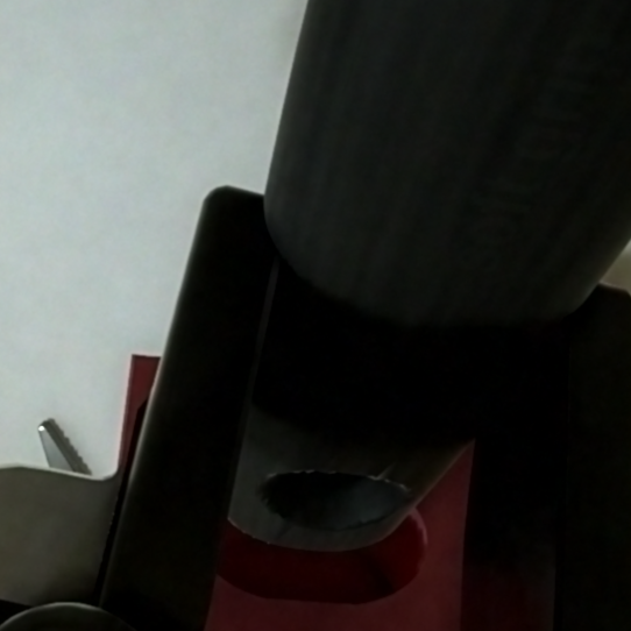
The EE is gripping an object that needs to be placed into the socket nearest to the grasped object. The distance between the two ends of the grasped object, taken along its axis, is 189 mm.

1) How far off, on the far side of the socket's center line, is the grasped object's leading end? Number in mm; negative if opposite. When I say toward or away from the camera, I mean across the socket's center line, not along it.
+2.2
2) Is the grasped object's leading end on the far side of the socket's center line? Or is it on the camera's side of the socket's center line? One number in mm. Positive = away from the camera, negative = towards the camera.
+2.2
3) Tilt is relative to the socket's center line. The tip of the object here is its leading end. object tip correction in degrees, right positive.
6
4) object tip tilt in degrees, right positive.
-6
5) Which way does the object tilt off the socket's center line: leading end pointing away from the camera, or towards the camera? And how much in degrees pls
4 degrees towards
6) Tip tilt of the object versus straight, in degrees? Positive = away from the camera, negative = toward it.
-4°
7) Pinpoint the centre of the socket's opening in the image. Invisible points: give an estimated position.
[312, 534]
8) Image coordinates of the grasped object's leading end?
[305, 511]
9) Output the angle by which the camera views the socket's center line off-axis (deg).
25
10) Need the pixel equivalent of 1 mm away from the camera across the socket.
8.2
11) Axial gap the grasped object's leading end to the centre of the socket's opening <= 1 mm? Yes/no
yes
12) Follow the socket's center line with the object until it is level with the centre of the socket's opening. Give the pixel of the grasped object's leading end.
[304, 513]
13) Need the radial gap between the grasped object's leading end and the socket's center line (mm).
2.7
